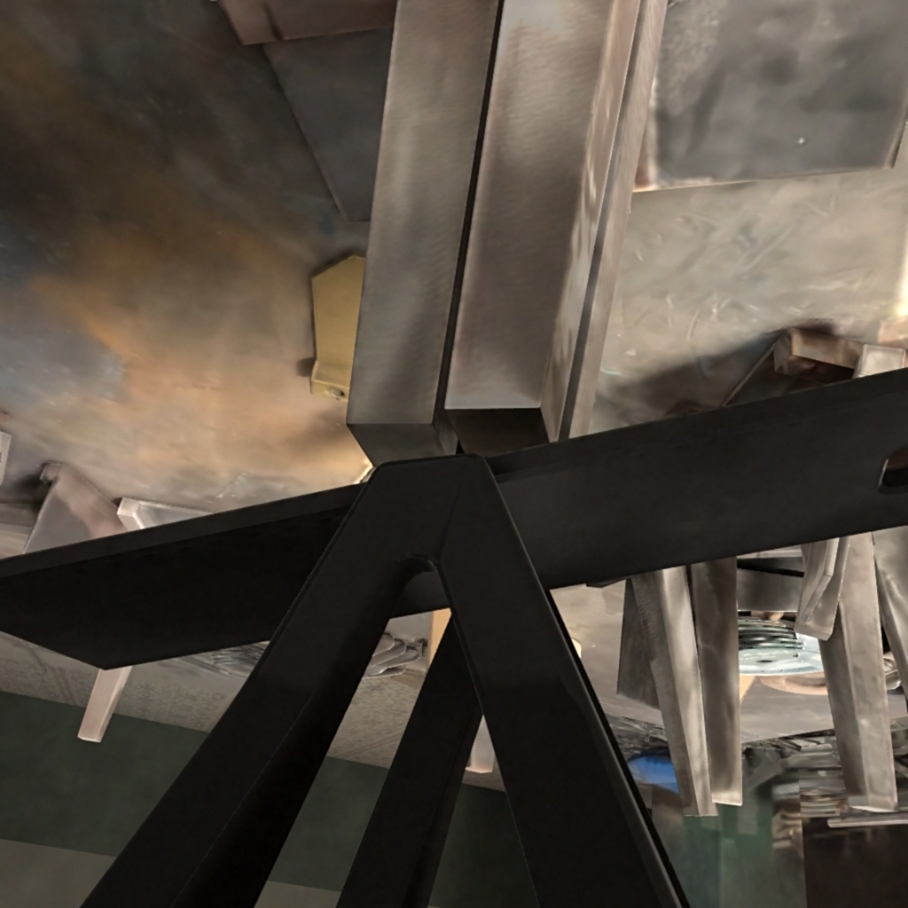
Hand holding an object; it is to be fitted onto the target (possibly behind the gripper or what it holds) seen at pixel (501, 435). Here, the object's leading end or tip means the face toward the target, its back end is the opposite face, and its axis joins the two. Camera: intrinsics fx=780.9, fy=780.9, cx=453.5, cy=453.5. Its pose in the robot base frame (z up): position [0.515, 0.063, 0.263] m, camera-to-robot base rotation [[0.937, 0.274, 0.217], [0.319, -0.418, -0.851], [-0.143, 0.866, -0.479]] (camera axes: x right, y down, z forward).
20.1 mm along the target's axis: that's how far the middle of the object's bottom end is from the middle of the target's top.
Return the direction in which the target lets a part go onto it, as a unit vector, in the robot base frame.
[0.00, 0.00, -1.00]
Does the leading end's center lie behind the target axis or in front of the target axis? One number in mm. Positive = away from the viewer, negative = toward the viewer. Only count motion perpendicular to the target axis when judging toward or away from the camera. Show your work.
Leading end at [460, 529], target at [501, 435]
Gap along the axis ≈ 20.1 mm
Pushed straight on, it lands at [477, 419]
Its miss has a component of 13.0 px toward the viewer
Scale that way ≈ 3.07 px/mm
Offset = 13.0 / 3.07 = 4.2 mm
=> -4.2
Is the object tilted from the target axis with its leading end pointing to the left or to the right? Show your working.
Leading end at [460, 529]
10 mm back along its center line: [466, 591]
If it were straight, that would be at [450, 591]
The difference has a component of 15.4 px to the right
At about 6.82 px/mm, that's 15.4 / 6.82 = 2.3 mm
Its back end leans asin(2.3 / 10) = 13° that way, so its leading end points to the left
=> Left
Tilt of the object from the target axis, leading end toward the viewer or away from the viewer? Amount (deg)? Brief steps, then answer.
If it were straight, the object would be seen about 67° from end-on
It's seen about 65° from end-on
Its back end leans 67 - 65 = 2° toward the viewer, so its leading end points away from the viewer
=> 2° away
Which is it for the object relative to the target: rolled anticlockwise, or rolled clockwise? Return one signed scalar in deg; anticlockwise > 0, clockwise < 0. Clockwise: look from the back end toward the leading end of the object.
+1
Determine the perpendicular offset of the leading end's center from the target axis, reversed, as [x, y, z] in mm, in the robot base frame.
[5.4, -2.8, 0.0]
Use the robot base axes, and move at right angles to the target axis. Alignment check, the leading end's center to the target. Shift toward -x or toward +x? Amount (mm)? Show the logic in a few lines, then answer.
Move to the right ≈ 4.4 mm, along [0.96, 0.29, 0.00]
Move away from the viewer ≈ 4.2 mm, along [0.29, -0.96, 0.00]
x: 4.4 × 0.96 + 4.2 × 0.29 = 5.4 mm
=> 5.4 mm +x
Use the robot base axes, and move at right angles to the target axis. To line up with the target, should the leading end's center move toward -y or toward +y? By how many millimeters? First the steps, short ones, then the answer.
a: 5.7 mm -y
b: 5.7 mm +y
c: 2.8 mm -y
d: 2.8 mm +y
Move to the right ≈ 4.4 mm, along [0.96, 0.29, 0.00]
Move away from the viewer ≈ 4.2 mm, along [0.29, -0.96, 0.00]
y: 4.4 × 0.29 + 4.2 × -0.96 = -2.8 mm
=> c
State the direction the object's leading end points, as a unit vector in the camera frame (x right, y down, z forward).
[-0.09, -0.85, 0.51]
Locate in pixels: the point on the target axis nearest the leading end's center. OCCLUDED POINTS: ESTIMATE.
[486, 544]
